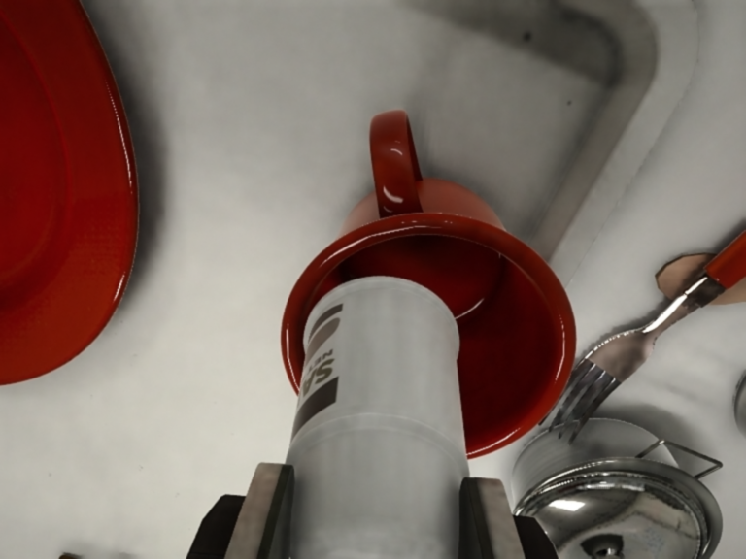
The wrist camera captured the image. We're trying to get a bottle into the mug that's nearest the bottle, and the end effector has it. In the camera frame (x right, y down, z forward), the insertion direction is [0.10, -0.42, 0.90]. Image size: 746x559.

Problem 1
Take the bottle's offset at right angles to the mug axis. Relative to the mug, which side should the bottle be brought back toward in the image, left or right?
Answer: Right
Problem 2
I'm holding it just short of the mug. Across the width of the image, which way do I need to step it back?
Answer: To the right.
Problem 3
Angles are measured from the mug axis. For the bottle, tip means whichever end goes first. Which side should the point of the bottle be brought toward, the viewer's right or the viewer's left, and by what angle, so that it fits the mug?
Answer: The viewer's right, 4°
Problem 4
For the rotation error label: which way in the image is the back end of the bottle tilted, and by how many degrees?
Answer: Right, 4°
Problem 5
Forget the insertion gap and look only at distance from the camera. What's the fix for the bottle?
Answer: Move it away from the camera.
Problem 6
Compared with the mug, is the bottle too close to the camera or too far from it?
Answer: Too close
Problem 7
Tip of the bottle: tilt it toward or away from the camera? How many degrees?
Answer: Away, 5°
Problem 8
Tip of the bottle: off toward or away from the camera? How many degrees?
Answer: Toward, 5°
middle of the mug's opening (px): [425, 358]
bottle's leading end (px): [381, 341]
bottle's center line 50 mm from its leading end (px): [376, 490]
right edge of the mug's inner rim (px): [558, 369]
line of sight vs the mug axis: 34°
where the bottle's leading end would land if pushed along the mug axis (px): [382, 333]
